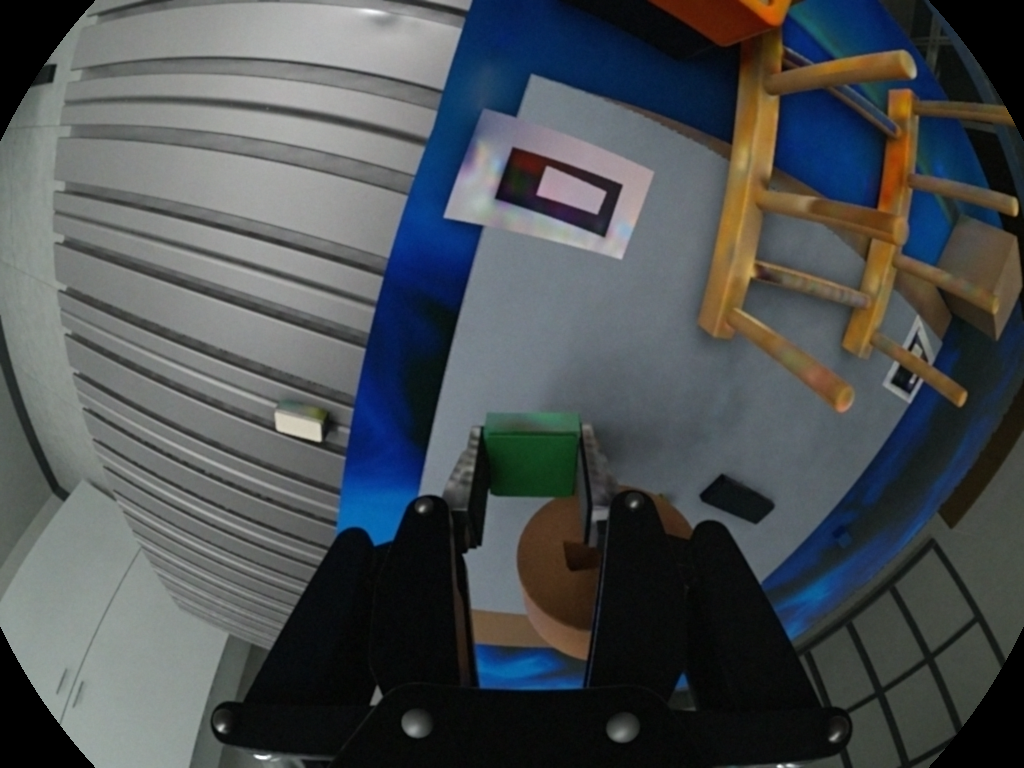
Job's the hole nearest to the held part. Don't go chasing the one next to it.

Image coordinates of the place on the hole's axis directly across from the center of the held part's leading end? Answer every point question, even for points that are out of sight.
[613, 512]

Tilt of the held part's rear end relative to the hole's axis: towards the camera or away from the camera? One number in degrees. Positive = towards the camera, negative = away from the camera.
0

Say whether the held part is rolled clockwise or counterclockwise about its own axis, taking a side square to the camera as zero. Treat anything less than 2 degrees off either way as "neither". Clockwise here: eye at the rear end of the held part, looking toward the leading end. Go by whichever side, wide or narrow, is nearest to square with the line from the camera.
neither

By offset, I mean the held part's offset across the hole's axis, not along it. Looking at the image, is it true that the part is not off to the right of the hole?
Yes

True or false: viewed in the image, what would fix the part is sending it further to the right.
True

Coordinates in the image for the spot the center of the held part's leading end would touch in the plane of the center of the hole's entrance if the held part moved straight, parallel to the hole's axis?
[536, 525]

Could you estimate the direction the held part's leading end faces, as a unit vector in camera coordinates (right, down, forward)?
[0.03, 0.85, 0.53]

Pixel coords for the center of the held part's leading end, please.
[532, 488]

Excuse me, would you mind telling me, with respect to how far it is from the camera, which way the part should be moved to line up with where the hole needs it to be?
Nearer the camera

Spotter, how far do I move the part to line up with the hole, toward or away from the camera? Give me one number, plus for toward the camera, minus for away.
+12.9 mm

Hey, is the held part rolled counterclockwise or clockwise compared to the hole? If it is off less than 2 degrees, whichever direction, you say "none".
clockwise

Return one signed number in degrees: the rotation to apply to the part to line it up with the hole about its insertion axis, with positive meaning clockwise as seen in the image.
-6

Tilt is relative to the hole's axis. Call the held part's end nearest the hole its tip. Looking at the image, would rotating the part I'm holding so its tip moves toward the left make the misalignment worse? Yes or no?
Yes

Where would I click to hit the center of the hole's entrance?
[609, 549]

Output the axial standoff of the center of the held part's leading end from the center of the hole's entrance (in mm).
23.5 mm

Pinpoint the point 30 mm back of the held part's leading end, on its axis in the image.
[532, 427]

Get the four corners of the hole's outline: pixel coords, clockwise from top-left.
[562, 540], [647, 527], [657, 557], [567, 572]
